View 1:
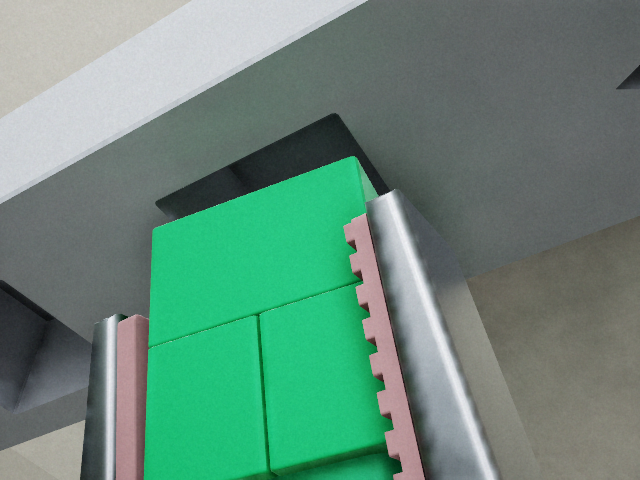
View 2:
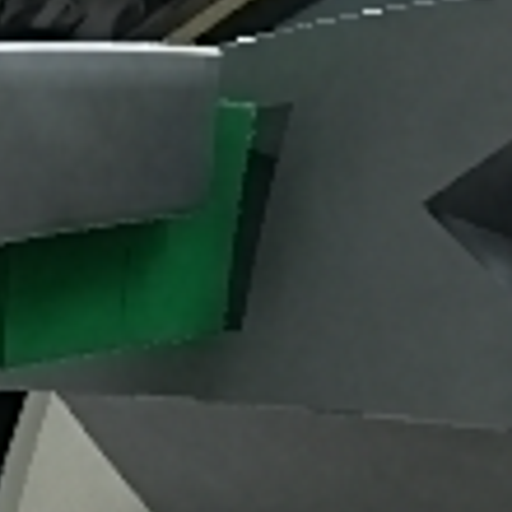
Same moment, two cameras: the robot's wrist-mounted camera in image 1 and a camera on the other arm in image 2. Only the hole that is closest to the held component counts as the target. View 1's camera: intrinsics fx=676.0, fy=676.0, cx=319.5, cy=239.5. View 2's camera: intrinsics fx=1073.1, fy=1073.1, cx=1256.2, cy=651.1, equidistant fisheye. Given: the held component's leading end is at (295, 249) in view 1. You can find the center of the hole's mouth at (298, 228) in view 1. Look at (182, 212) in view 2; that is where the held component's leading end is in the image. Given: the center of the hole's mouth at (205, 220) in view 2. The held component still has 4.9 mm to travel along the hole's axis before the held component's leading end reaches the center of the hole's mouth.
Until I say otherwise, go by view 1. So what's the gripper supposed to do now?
Swing the held component's tail end 6° left and 9° to the near side, pivoting on its leading end. Twist it 7° counterclockwise, as seen from its tail end. Then push it straight in.
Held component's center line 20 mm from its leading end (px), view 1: (308, 365)
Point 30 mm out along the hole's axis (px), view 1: (295, 387)
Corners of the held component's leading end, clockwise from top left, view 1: (150, 228), (355, 153), (418, 266), (251, 318)
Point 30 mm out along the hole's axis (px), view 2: (53, 182)
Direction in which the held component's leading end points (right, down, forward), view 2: [0.00, -0.30, 0.95]
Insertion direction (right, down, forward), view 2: [-0.03, -0.11, 0.99]
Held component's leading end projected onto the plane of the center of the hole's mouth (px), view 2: (205, 218)
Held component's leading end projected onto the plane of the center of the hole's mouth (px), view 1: (295, 227)
